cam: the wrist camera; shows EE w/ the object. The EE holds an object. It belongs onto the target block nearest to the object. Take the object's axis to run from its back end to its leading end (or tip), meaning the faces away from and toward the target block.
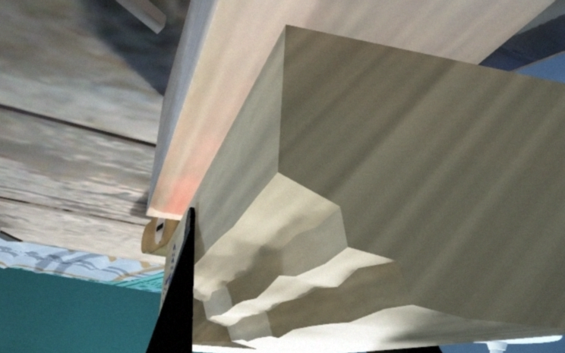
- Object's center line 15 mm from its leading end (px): x=281, y=286
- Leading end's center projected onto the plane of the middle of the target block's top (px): x=289, y=162
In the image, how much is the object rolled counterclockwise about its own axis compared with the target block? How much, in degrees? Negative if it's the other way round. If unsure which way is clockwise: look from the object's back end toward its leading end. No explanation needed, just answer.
0
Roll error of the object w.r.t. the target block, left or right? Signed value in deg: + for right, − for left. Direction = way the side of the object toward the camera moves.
0
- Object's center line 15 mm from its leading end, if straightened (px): x=281, y=286
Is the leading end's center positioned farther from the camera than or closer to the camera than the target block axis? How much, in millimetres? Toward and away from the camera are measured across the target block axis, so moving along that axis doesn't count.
5 mm farther
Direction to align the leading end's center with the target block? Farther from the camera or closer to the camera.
Closer
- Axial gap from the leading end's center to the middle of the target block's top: 6 mm
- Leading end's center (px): x=287, y=197
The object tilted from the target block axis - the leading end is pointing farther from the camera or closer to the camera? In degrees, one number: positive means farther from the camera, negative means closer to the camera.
0
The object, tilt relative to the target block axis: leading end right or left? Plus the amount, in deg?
0°
